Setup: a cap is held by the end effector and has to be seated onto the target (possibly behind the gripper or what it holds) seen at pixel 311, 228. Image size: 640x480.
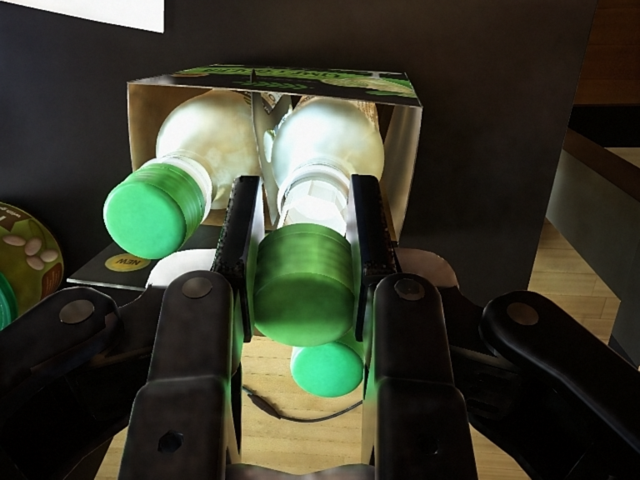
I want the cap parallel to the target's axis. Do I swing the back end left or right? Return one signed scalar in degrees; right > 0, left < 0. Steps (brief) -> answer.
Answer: Leading end at (305, 263)
10 mm back along its center line: (304, 291)
If it were straight, that would be at (300, 283)
The difference has a component of 5.6 px right
At about 4.23 px/mm, that's 5.6 / 4.23 = 1.3 mm
Its back end leans asin(1.3 / 10) = 7° that way, so its leading end points left
=> -7
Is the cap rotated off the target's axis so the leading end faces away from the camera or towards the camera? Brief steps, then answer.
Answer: If it were straight, the cap would be seen about 30° from end-on
It's seen about 42° from end-on
Its back end leans 42 - 30 = 12° away from the camera, so its leading end points towards the camera
=> Towards
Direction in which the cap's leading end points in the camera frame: [-0.01, -0.63, 0.77]
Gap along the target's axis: 19.9 mm
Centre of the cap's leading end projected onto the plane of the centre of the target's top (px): (312, 230)
